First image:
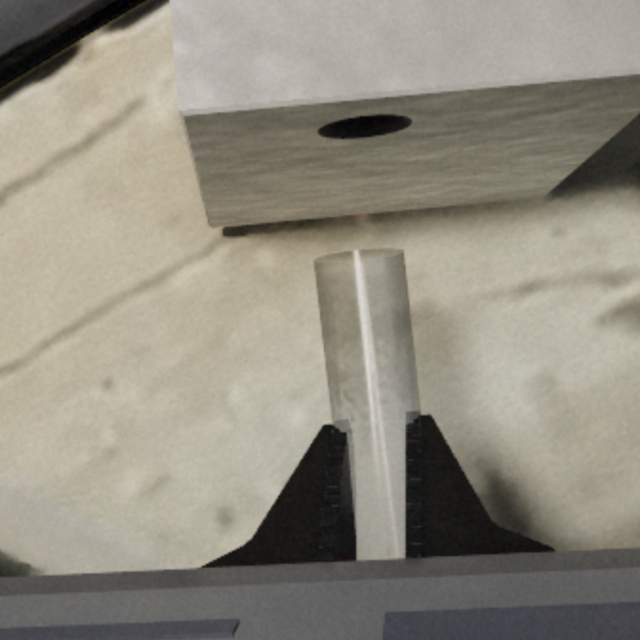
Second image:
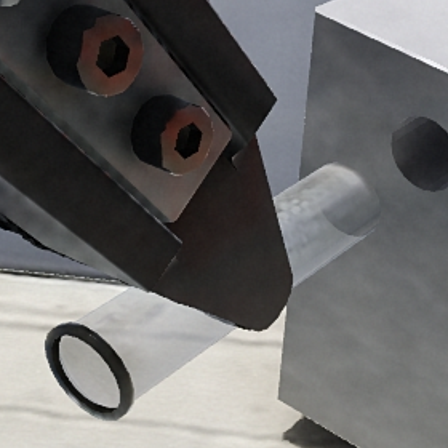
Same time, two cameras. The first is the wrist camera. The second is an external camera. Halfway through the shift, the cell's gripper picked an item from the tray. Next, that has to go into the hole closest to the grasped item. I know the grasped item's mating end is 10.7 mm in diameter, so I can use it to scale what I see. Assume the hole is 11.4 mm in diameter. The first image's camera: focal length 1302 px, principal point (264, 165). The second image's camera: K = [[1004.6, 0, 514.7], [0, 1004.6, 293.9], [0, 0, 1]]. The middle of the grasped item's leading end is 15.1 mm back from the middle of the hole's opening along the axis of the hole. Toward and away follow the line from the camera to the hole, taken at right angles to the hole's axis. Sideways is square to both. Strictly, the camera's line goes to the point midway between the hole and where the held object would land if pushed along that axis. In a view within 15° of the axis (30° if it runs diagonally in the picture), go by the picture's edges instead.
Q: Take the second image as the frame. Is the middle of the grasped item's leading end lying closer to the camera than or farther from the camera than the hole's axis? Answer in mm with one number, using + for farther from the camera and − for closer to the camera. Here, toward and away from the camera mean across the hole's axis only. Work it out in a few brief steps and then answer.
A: The second image: leading end at (347, 200), hole at (424, 154)
The first image: leading end at (358, 256), hole at (364, 127)
Let g be the gap along the axis, d the offset away from the second image's camera, and s the offset downward in the second image
s ≈ -0.7 mm
In the second image it looks 12.0 mm out along the axis: 0.65 g + 0.76 d = 12.0
In the first image it looks 15.1 mm out along the axis: 0.97 g + 0.16 d + 0.16 s = 15.1
Solving: g = 15.2 mm, d = 2.8 mm
Answer: 2.8
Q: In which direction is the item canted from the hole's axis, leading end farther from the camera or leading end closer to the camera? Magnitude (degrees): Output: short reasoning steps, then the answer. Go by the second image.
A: If it were straight, the item would be seen about 45° from end-on
It's seen about 45° from end-on
Its back end leans 45 - 45 = 0°
Answer: 0°
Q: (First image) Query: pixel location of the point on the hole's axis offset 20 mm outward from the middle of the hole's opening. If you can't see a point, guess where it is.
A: (383, 293)
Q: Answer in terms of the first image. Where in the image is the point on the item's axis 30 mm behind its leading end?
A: (387, 516)
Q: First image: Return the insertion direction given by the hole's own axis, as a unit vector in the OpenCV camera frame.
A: [-0.09, -0.97, 0.20]
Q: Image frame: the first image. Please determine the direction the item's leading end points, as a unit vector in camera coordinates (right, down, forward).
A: [-0.10, -0.97, 0.20]
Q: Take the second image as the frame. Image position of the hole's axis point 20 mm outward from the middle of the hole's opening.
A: (340, 210)
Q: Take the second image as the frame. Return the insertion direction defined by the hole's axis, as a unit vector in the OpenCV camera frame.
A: [0.47, -0.47, 0.75]
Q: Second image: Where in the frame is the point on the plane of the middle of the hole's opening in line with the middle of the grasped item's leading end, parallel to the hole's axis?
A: (409, 158)
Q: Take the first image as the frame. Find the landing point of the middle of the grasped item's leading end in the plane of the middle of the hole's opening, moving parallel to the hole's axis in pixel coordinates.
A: (344, 132)
